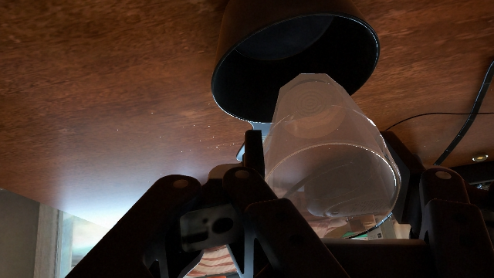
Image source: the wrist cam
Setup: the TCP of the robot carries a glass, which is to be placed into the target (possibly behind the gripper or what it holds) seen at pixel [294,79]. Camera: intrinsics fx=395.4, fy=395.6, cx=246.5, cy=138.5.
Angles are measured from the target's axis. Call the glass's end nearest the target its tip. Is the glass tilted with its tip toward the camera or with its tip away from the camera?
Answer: It's tilted 30° with its tip away from the camera.

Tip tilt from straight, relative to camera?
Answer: 30° away from the camera.

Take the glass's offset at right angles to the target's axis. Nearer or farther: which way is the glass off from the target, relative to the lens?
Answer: Farther

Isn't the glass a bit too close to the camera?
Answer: No

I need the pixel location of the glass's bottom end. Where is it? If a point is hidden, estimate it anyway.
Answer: [310, 102]

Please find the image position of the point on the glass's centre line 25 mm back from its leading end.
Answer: [316, 132]

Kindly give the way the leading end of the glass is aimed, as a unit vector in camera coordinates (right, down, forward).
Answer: [0.02, -0.60, 0.80]

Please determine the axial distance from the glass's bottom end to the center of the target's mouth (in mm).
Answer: 12 mm

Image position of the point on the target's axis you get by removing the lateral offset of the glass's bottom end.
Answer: [298, 100]

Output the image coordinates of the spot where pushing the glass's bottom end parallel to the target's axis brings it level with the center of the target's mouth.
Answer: [305, 81]
